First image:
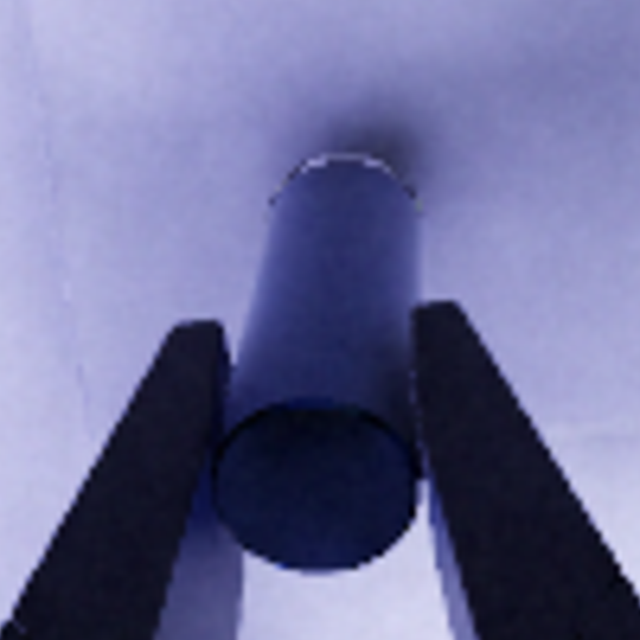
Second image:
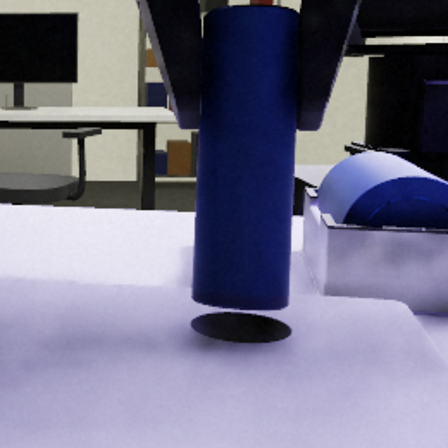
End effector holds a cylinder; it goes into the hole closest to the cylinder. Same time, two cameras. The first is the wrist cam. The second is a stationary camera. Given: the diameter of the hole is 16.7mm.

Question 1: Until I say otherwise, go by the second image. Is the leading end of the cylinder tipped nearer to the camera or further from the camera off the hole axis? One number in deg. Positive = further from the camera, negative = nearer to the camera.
-8
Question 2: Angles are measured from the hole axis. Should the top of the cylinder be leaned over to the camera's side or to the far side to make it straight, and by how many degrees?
To the camera's side, 8 degrees.
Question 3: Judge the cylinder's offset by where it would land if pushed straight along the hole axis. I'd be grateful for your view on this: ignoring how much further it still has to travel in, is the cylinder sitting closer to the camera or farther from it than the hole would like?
closer
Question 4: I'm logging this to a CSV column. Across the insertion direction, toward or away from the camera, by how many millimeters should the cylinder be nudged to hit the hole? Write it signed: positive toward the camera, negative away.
-1.5
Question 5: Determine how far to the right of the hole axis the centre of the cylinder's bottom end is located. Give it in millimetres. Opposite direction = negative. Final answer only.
-0.3
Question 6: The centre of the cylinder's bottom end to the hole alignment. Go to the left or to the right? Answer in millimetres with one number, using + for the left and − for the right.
-0.3
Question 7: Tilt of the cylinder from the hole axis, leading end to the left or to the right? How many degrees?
0 deg
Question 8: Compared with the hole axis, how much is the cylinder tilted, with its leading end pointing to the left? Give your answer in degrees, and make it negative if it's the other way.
0
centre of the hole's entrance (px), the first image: (345, 233)
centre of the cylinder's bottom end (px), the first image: (345, 230)
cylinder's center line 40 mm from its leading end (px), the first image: (323, 429)
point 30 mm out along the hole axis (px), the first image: (328, 324)
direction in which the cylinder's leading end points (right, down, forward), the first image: [0.06, -0.35, 0.94]
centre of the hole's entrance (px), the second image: (240, 326)
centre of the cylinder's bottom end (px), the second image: (239, 303)
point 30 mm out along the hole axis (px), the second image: (246, 153)
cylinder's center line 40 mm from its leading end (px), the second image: (248, 69)
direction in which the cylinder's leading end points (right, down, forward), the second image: [-0.04, 1.00, -0.01]
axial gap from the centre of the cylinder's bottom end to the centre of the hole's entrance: 4.4 mm
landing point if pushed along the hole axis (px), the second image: (238, 328)
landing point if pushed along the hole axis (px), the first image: (347, 219)
